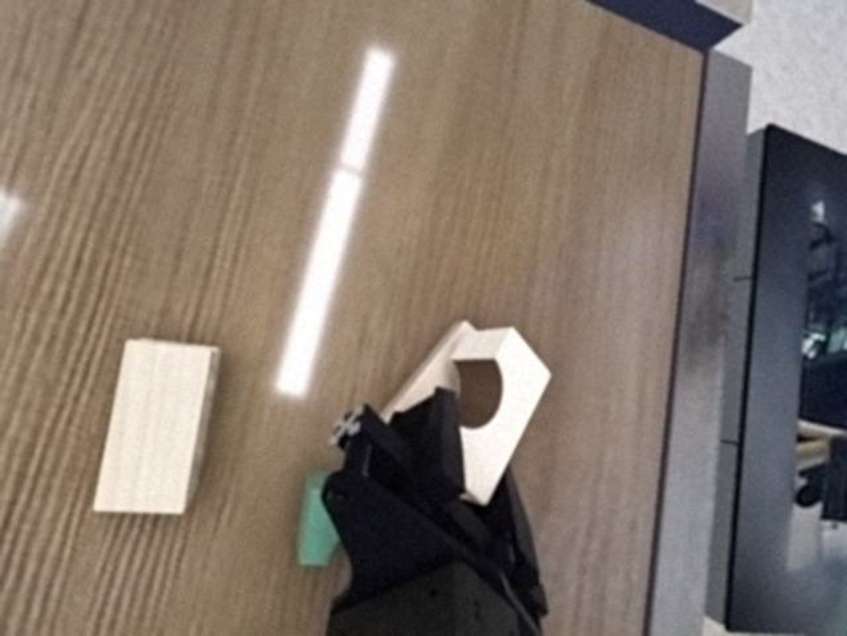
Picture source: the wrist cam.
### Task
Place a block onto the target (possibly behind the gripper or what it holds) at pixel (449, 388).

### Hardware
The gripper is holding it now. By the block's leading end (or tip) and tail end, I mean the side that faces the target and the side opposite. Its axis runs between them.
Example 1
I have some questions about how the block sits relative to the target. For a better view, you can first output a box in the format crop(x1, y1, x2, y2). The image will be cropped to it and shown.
crop(290, 260, 560, 530)
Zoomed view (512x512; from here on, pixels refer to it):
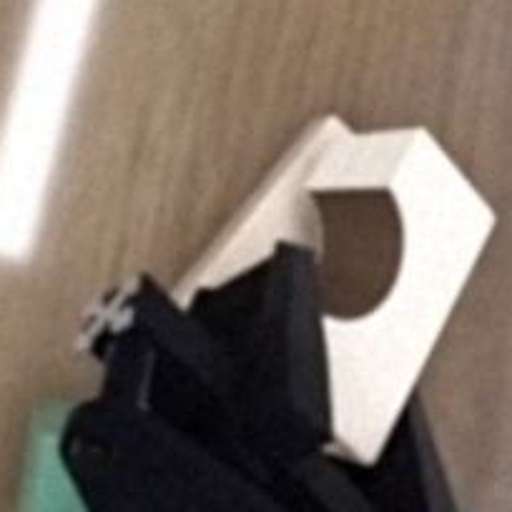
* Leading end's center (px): (306, 281)
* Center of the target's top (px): (302, 244)
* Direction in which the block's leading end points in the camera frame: [-0.59, 0.09, 0.80]
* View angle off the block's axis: 40°
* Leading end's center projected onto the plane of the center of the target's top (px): (287, 275)
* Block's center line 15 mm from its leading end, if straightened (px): (332, 289)

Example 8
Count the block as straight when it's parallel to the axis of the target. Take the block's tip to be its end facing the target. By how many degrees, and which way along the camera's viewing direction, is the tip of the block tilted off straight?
18° toward the camera

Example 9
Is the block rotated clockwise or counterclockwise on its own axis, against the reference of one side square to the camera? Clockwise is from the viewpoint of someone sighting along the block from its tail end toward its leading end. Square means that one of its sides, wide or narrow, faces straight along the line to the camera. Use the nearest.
Clockwise
